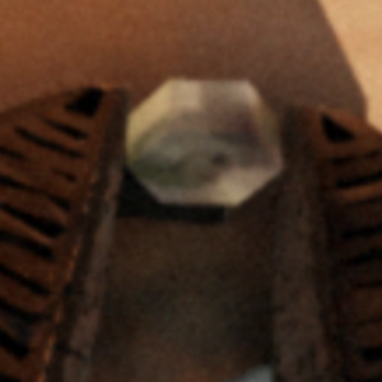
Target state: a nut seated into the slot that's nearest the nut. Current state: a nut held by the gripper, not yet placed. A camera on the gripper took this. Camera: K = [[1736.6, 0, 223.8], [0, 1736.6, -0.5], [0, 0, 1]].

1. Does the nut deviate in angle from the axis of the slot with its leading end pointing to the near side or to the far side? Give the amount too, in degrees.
2 degrees to the near side
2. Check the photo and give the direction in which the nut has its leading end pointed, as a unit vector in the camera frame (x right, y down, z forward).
[-0.10, 0.61, 0.78]
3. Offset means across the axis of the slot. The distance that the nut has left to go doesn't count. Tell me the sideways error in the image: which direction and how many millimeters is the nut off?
Right, 4.4 mm
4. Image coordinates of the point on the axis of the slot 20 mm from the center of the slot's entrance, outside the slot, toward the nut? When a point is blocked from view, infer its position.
x=160, y=61
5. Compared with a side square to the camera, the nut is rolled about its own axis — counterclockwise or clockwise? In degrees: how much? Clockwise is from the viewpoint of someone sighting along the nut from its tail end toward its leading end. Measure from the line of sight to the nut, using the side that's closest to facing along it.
9 degrees counterclockwise
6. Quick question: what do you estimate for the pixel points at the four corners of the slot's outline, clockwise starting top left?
x=69, y=145, x=231, y=159, x=228, y=225, x=61, y=211
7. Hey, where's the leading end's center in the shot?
x=198, y=179
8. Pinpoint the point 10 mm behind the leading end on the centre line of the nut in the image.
x=208, y=114
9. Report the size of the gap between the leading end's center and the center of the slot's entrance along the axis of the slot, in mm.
5.6
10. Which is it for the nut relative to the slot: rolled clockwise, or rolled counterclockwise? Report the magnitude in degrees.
5 degrees counterclockwise
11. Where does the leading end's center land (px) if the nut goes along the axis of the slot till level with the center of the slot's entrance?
x=193, y=210
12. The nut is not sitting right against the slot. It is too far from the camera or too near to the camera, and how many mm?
Too near to the camera, by 2.0 mm.
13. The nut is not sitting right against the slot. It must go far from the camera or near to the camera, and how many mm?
Far from the camera, by 2.0 mm.
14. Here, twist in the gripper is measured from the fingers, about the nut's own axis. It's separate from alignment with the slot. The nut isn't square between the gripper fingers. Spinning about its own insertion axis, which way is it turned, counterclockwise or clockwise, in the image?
counterclockwise
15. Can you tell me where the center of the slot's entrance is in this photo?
x=147, y=185
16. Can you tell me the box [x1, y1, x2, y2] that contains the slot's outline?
[61, 145, 231, 225]
